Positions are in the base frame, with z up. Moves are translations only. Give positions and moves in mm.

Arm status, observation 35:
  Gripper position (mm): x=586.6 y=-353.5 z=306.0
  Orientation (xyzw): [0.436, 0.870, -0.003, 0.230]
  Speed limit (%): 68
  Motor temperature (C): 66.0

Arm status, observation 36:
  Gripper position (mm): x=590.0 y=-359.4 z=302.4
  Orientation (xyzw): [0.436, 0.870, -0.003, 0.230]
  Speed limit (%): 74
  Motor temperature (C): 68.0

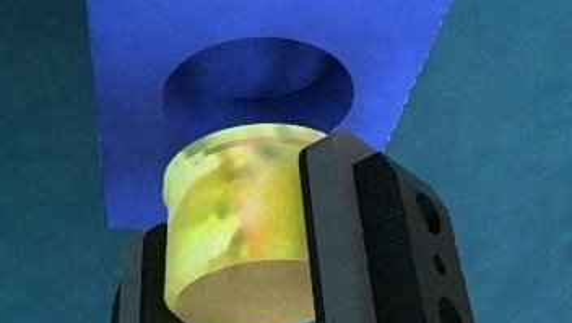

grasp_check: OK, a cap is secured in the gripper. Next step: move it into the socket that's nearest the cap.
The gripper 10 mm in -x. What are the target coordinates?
x=580.0 y=-359.4 z=302.4

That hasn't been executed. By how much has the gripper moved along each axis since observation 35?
x=3.4 y=-5.9 z=-3.6
